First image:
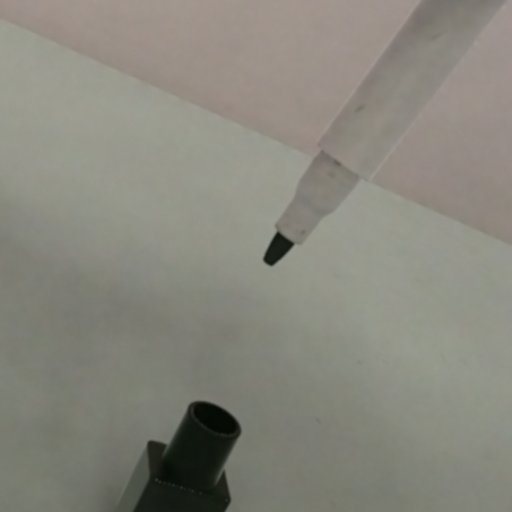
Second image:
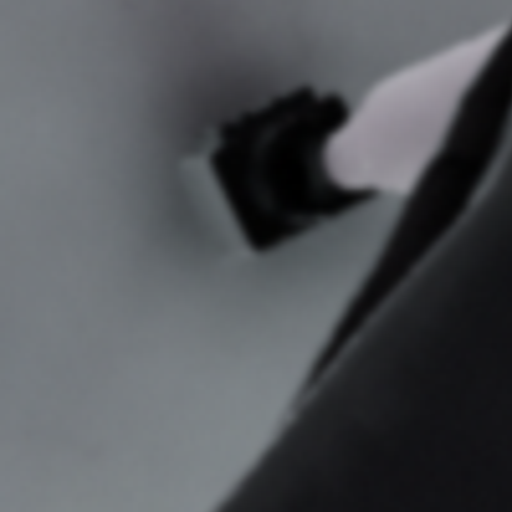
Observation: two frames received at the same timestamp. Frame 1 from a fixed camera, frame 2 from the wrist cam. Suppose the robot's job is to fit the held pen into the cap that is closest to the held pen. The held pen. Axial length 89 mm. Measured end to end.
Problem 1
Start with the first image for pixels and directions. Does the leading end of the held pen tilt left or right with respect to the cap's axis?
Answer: left
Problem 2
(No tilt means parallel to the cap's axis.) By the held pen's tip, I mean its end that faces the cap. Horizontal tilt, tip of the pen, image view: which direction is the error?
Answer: Left
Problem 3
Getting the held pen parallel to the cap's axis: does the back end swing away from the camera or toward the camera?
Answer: toward
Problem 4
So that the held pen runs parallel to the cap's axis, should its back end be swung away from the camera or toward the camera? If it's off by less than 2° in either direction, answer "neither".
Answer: toward
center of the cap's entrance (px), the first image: (214, 418)
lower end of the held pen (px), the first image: (266, 263)
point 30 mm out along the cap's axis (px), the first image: (299, 251)
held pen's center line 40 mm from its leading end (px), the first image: (442, 28)
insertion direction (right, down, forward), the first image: [-0.39, 0.87, 0.30]
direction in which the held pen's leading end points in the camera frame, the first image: [-0.55, 0.79, 0.26]
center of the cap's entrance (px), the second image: (316, 166)
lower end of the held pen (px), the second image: (331, 166)
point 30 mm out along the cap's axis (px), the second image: (380, 145)
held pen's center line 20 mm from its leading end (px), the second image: (422, 131)
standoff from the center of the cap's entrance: 26 mm
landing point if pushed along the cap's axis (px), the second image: (279, 183)
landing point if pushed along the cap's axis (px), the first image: (193, 411)
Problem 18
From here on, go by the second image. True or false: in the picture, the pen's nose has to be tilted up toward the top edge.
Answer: True
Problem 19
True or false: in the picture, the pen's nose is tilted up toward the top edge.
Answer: False
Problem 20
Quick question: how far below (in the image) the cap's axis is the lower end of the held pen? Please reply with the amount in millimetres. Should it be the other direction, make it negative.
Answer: 2
